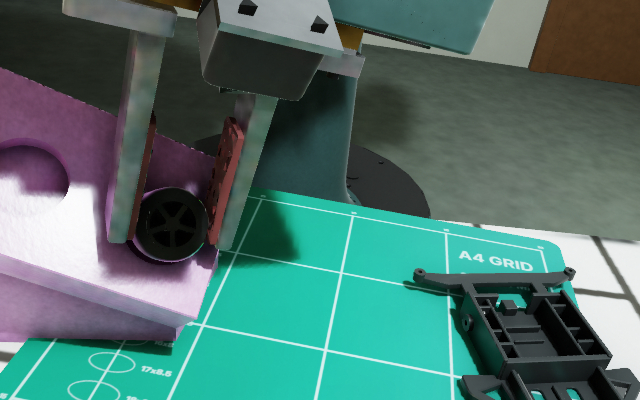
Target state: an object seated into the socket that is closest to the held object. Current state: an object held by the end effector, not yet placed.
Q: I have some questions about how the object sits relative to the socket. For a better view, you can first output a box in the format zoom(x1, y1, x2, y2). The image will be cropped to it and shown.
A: zoom(90, 150, 220, 280)
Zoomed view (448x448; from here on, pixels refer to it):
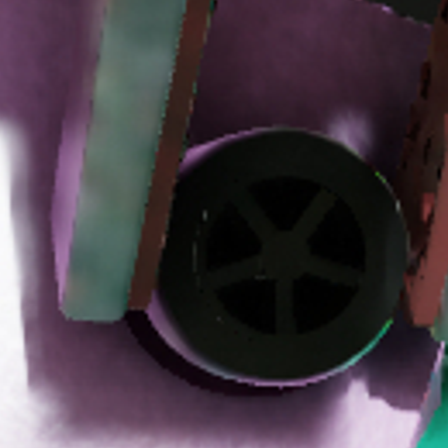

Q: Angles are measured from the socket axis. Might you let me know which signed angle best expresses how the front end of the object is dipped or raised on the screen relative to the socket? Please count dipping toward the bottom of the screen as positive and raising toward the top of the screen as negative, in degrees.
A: -14°

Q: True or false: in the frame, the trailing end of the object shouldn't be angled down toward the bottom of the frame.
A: True

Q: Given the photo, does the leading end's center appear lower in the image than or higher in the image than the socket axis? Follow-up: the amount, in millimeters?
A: higher, 0.1 mm

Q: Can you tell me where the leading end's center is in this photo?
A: [260, 256]

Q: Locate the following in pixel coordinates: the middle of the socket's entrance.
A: [250, 266]

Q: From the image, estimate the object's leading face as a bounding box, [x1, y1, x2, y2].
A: [132, 132, 382, 380]

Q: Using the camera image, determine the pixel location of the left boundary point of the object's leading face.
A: [132, 241]

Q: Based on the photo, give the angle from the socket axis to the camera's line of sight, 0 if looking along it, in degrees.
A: 18°

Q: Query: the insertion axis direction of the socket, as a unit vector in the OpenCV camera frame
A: [-0.44, 0.28, 0.86]

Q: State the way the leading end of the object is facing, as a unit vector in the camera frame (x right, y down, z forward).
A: [-0.44, 0.04, 0.90]

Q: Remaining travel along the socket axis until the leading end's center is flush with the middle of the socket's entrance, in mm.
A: 3.7 mm

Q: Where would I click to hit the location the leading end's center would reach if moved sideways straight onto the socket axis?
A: [258, 257]

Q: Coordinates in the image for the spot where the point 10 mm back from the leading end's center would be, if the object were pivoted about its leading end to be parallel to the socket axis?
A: [283, 230]

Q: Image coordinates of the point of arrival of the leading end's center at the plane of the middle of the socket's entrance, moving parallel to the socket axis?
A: [252, 265]
